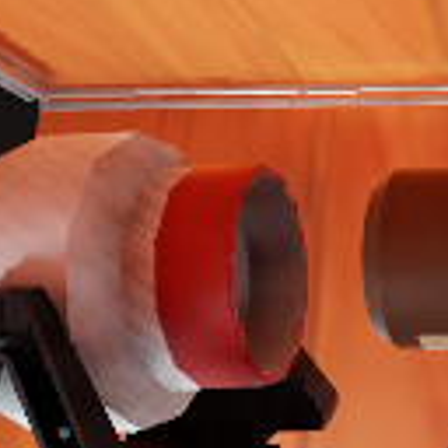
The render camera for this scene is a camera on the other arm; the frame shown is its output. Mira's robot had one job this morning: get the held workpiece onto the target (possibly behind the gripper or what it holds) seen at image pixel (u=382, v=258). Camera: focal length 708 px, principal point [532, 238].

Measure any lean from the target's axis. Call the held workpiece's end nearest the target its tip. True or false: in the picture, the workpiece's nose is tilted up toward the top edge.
True

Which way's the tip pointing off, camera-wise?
Away from the camera.

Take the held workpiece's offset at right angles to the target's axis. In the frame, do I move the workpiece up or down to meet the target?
up
